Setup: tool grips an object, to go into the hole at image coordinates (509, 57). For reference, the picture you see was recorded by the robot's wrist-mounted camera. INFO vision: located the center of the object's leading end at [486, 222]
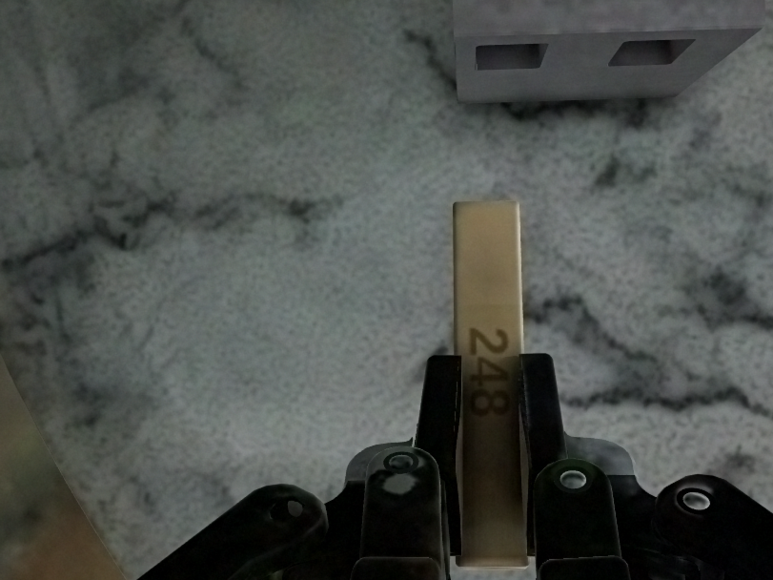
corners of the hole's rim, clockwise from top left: [476, 45], [549, 43], [539, 68], [474, 70]
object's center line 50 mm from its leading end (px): [488, 444]
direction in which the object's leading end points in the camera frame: [-0.01, -0.96, 0.30]
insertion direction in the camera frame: [-0.03, -1.00, -0.05]

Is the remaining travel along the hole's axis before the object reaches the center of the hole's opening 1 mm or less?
no
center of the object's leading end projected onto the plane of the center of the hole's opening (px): [480, 46]

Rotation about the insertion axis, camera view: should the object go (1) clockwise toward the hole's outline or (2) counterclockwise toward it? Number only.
1

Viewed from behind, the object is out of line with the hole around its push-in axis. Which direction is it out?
Counterclockwise

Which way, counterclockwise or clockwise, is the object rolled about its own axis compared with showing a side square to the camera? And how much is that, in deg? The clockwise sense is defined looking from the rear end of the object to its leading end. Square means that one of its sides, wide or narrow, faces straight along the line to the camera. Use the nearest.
counterclockwise, 1°

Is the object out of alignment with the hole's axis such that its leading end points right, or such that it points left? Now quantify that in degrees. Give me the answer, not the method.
right, 1°

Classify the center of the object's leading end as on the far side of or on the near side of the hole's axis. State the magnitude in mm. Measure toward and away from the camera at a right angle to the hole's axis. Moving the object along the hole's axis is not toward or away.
near side, 12.3 mm

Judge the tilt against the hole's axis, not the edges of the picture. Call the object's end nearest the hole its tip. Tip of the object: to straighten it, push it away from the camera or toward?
Toward

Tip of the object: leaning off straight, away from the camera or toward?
Away
